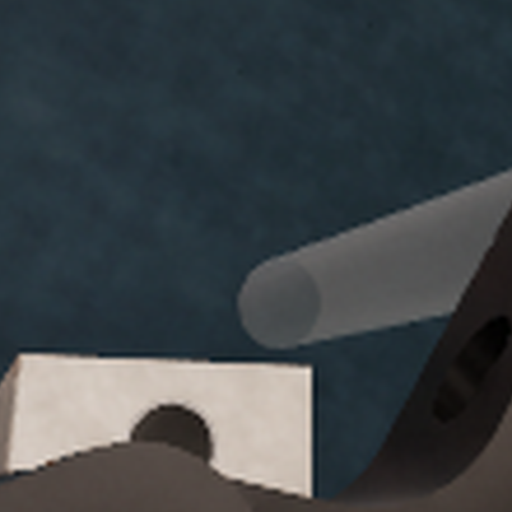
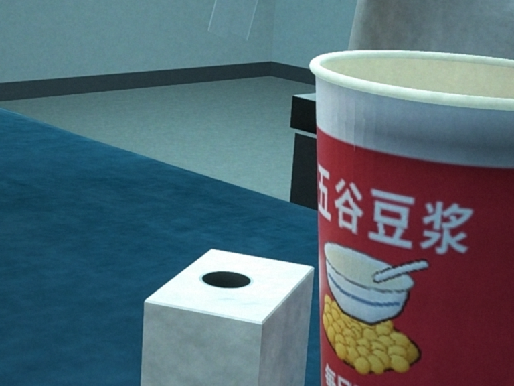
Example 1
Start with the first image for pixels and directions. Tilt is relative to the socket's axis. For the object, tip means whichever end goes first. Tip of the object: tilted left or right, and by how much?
Left by 2°
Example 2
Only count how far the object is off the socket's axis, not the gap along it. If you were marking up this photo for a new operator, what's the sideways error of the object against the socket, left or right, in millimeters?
Left, 4.1 mm
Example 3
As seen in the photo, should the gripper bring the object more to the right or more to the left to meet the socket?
It should bring it more to the right.
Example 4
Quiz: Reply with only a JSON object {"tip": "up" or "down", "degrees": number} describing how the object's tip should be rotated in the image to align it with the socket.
{"tip": "down", "degrees": 11}
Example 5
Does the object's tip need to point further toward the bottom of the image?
Yes
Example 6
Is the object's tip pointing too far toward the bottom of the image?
No
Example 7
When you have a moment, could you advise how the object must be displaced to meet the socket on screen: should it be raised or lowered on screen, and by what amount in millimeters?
Lowered, 2.5 mm
